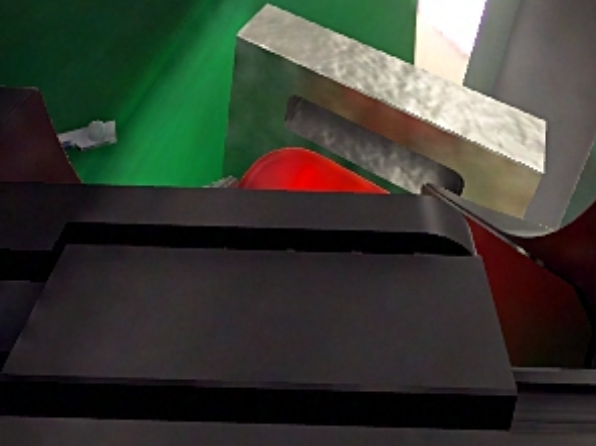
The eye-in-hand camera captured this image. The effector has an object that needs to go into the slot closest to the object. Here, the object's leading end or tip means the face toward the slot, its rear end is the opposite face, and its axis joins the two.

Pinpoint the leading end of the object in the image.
(354, 181)

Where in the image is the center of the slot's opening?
(368, 150)

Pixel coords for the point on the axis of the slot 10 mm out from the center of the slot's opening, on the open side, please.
(356, 175)

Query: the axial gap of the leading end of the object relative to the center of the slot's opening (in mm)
12 mm

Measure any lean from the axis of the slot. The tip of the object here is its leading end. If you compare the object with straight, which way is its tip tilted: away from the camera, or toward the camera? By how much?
Toward the camera, 12 degrees

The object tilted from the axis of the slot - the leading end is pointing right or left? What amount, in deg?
0 deg

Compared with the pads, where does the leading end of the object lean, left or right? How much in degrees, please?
Can't tell exactly from this view: probably between 20 deg right and 69 deg right. I'd look again from closer, or from another side.

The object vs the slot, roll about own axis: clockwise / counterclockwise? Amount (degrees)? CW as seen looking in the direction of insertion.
0 deg

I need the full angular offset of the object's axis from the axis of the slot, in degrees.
12 deg
